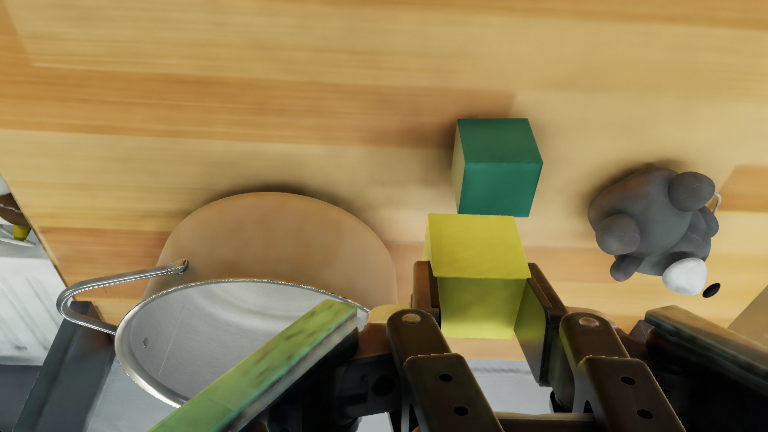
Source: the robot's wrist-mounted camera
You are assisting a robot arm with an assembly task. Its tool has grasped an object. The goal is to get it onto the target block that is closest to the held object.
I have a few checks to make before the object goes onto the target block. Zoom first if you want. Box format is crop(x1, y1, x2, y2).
crop(360, 70, 640, 350)
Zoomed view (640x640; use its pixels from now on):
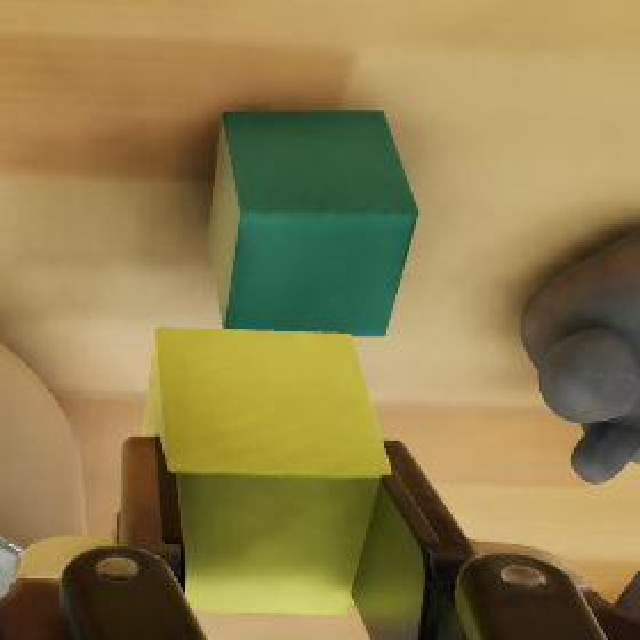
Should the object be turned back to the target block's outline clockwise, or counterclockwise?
counterclockwise
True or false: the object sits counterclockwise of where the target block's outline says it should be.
False.
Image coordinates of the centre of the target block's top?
[317, 279]
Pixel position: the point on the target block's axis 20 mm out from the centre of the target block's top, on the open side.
[337, 364]
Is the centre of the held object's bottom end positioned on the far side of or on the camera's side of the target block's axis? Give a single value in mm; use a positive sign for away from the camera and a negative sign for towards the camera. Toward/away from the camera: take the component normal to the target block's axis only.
-5
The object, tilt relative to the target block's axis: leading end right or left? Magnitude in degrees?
left, 1°
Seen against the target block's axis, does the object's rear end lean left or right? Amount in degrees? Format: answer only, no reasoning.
right, 1°
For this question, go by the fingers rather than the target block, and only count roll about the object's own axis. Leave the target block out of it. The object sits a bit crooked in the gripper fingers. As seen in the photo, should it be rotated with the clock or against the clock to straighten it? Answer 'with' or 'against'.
against
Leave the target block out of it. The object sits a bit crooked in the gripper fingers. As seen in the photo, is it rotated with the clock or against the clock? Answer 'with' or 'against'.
with
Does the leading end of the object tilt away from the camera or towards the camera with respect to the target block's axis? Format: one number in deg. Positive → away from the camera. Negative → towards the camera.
5
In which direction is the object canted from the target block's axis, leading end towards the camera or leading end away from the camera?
away
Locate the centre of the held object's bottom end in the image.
[240, 400]
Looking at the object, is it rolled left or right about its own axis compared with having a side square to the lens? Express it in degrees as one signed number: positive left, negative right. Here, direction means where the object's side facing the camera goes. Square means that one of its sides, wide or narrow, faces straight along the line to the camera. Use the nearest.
-15
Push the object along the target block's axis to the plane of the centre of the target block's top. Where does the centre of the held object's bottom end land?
[220, 276]
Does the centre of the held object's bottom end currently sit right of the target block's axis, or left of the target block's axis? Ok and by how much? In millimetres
left, 16 mm
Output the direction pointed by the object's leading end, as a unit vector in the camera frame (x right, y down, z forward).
[0.00, -0.64, 0.77]
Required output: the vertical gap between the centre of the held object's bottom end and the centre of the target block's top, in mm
28 mm
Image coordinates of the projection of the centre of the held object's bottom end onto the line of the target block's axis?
[346, 402]
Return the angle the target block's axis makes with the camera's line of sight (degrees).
44°
